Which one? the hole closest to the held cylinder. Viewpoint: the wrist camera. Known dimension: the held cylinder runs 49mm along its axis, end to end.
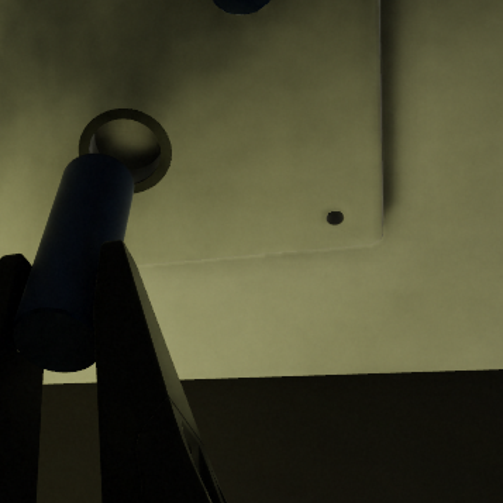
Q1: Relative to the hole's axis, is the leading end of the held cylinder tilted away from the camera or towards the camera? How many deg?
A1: Towards, 5.5°
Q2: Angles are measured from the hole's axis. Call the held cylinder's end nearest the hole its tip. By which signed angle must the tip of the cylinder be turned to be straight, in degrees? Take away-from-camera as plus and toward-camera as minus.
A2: +5.5°
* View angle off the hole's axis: 26.9°
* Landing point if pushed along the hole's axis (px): (109, 151)
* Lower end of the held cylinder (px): (98, 183)
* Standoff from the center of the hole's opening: 16.3 mm
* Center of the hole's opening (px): (124, 152)
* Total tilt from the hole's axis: 6.2°
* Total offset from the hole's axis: 3.5 mm
